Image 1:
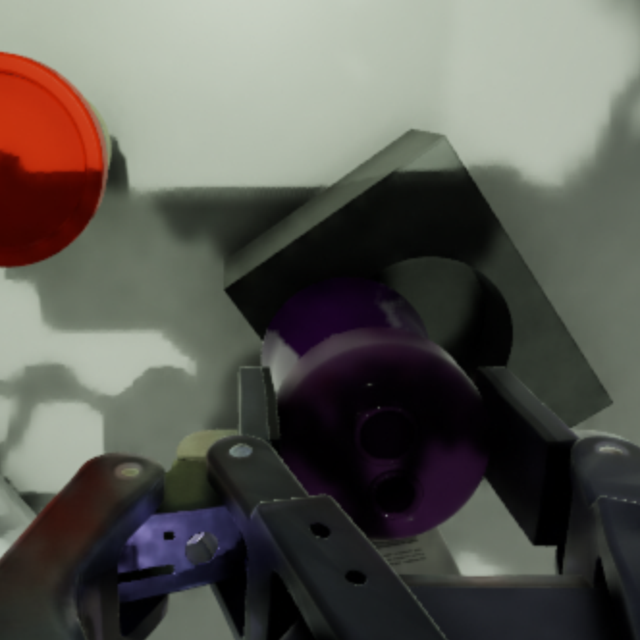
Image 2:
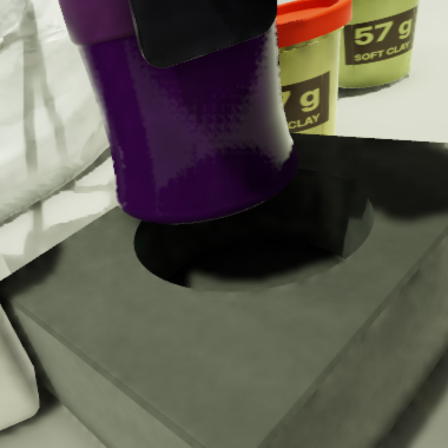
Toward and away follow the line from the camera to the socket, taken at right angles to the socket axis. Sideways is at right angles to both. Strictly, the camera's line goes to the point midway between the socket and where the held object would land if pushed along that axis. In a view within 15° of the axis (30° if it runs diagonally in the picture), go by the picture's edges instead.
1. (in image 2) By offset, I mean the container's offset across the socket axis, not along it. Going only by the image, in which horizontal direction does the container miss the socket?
Leftward
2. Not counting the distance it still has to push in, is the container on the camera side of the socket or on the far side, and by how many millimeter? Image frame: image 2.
On the far side, 21.2 mm.
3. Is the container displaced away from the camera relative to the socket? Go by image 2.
Yes
